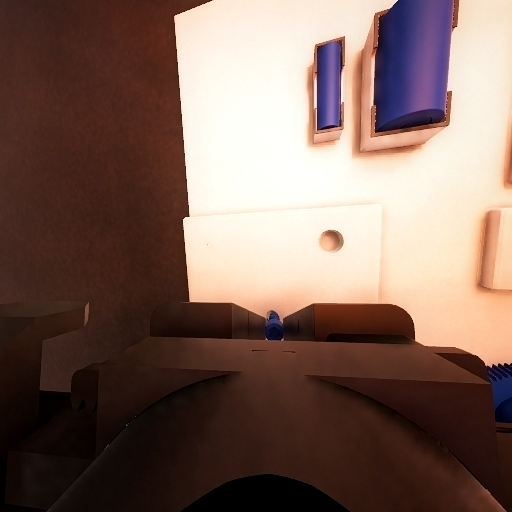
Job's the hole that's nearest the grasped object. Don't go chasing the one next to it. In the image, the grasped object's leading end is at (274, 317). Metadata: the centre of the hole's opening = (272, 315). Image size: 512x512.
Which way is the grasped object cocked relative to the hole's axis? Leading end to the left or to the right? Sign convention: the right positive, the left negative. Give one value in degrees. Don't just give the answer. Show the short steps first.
Leading end at (274, 317)
20 mm back along its center line: (274, 327)
If it were straight, that would be at (270, 330)
The difference has a component of 3.1 px to the right
At about 1.5 px/mm, that's 3.1 / 1.5 = 2.1 mm
Its rear end leans asin(2.1 / 20) = 6° that way, so its leading end points to the left
Answer: -6
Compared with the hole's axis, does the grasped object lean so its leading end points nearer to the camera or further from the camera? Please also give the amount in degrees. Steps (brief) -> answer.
Leading end at (274, 317)
20 mm back along its center line: (274, 327)
If it were straight, that would be at (270, 330)
The difference has a component of 4.2 px nearer to the camera
At about 1.34 px/mm, that's 4.2 / 1.34 = 3.1 mm
Its rear end leans asin(3.1 / 20) = 9° that way, so its leading end points further from the camera
Answer: 9° further
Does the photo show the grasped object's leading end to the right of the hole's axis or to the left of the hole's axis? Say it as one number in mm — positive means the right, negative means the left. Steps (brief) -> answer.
Leading end at (274, 317), hole at (272, 315)
Gap along the axis ≈ 2.1 mm
Pushed straight in, it lands at (274, 316)
Its miss has a component of 2.6 px to the right
Scale that way ≈ 1.27 px/mm
Offset = 2.6 / 1.27 = 2.0 mm
Answer: 2.0
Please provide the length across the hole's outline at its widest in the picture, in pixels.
11
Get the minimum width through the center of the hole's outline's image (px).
10
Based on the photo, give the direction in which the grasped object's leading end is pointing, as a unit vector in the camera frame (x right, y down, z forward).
[0.10, 0.00, 1.00]
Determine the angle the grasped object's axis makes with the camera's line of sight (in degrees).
19
